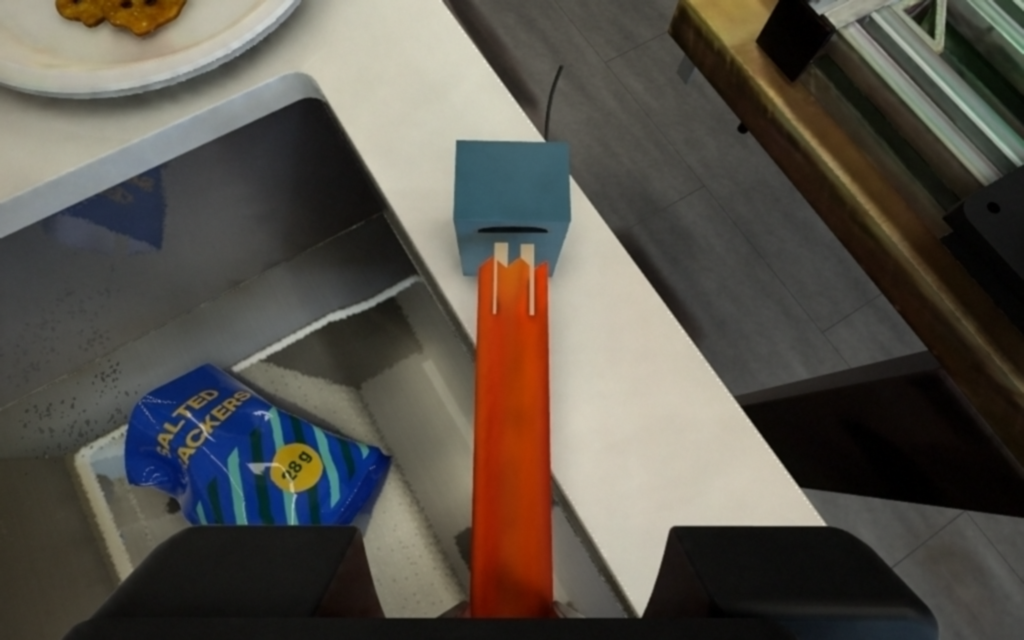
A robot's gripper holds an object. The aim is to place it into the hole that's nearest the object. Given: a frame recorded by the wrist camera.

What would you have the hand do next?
Move the object 0.6 mm left and 1.5 mm towards the camera. Then slide it straight in.
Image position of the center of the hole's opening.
(512, 229)
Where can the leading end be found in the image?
(514, 244)
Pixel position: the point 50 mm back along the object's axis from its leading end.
(513, 376)
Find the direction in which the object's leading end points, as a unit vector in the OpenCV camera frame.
[0.01, -0.96, 0.27]
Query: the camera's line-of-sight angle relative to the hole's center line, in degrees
63°
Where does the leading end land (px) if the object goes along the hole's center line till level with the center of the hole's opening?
(514, 231)
